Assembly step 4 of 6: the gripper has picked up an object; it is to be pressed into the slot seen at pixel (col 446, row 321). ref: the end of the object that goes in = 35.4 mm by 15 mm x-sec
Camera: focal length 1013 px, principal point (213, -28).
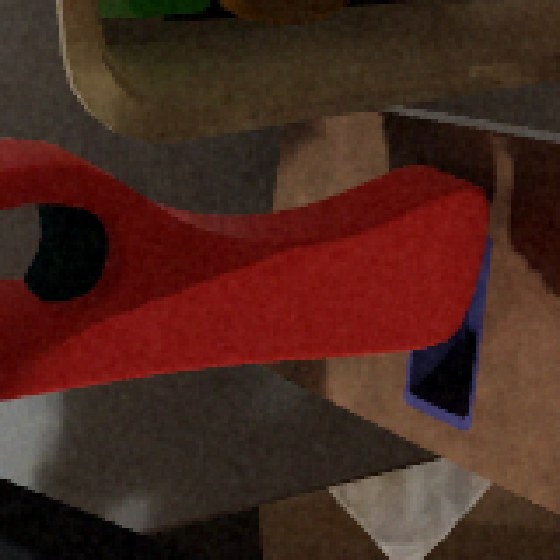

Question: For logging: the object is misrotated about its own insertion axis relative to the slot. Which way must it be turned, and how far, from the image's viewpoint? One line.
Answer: counterclockwise 7 degrees

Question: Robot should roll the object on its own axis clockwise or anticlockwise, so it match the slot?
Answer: anticlockwise

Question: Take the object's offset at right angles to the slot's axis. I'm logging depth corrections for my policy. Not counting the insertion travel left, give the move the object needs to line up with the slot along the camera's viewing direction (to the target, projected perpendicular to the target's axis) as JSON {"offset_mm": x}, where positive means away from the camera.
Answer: {"offset_mm": 5.4}

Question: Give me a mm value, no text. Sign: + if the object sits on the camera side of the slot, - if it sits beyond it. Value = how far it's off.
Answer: 5.4

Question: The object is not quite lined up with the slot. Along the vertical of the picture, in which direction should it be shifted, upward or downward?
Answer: Downward

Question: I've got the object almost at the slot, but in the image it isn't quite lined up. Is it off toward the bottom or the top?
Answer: top

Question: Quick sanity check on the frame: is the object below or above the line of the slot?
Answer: Above
